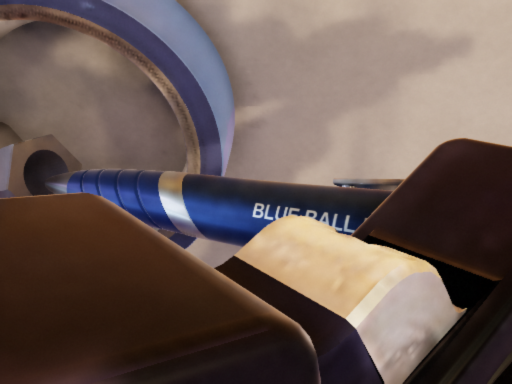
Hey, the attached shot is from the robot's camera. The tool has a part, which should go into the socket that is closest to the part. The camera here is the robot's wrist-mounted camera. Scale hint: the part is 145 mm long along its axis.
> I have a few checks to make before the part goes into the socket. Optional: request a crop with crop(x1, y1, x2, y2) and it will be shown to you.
crop(0, 70, 170, 240)
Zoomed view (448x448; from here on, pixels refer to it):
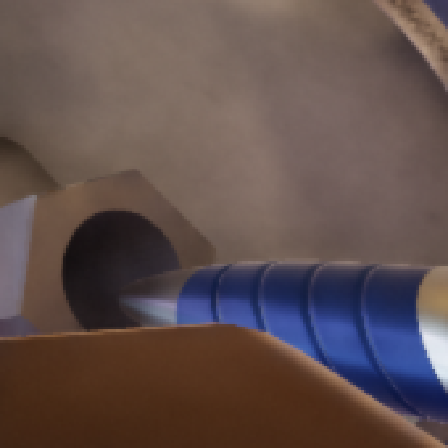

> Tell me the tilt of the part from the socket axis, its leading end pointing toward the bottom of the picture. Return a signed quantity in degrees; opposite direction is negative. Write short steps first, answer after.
Leading end at [131, 298]
30 mm back along its center line: [335, 330]
If it were straight, that would be at [339, 240]
The difference has a component of 84.6 px toward the bottom of the picture
At about 12.33 px/mm, that's 84.6 / 12.33 = 6.9 mm
Its rear end leans asin(6.9 / 30) = 13° that way, so its leading end points toward the top of the picture
So: -13

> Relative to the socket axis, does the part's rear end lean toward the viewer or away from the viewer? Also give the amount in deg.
toward, 5°
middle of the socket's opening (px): [124, 279]
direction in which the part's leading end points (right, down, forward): [-0.78, -0.10, 0.62]

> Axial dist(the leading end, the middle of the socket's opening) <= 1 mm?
yes
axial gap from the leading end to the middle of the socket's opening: 0.8 mm
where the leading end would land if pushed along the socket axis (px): [126, 299]
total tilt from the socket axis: 14°
